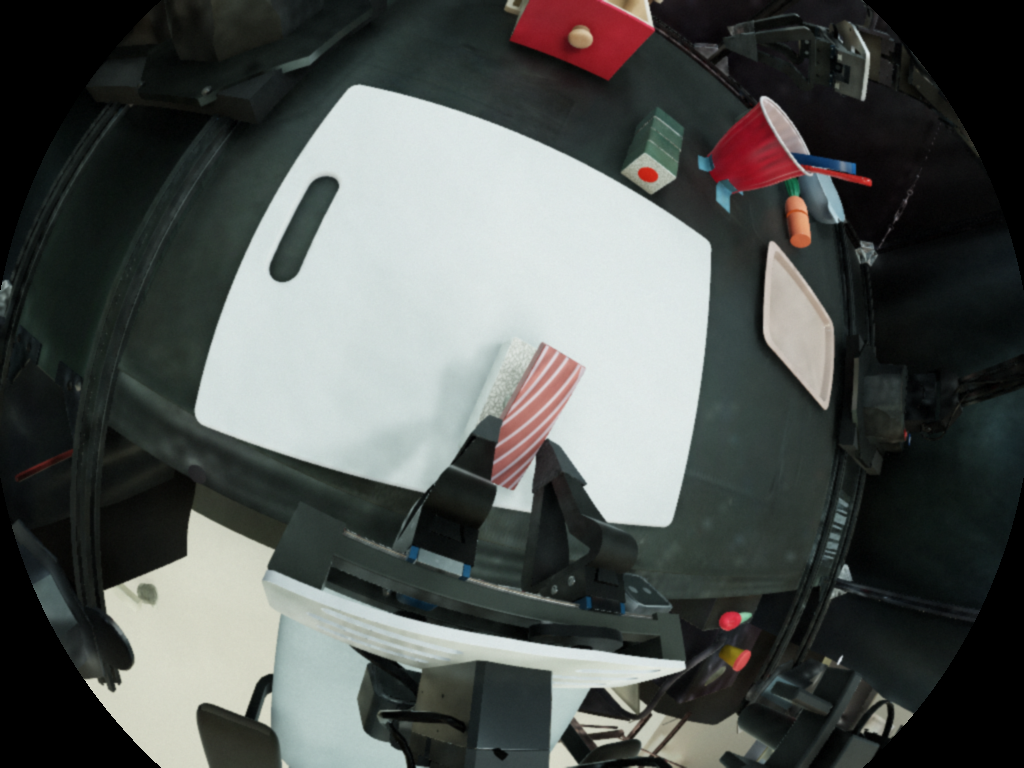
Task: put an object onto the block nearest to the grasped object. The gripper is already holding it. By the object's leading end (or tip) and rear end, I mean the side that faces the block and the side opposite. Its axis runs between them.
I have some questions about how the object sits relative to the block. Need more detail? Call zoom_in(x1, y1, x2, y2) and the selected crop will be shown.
zoom_in(390, 270, 630, 510)
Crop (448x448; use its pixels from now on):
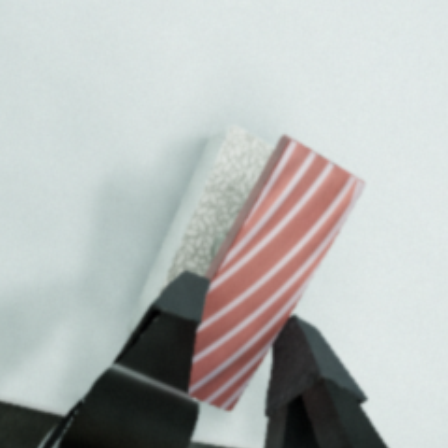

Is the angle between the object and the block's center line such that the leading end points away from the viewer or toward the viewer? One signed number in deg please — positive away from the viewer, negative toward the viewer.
9

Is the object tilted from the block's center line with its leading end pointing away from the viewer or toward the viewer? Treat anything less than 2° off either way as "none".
Away

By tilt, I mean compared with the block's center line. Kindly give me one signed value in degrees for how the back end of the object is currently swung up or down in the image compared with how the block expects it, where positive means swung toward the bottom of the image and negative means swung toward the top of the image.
+18°

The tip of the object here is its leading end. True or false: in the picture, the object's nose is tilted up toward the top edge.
True

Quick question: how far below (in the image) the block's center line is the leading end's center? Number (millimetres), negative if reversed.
5.5

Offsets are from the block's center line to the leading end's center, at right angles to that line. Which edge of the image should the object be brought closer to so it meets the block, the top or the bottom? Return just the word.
top
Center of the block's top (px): (237, 253)
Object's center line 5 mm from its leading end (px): (256, 279)
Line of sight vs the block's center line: 20°
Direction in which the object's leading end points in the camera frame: [-0.15, -0.25, 0.96]
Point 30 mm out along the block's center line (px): (277, 253)
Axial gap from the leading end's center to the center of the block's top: 13.8 mm
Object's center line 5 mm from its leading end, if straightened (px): (260, 273)
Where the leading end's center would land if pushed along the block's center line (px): (236, 271)
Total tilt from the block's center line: 20°
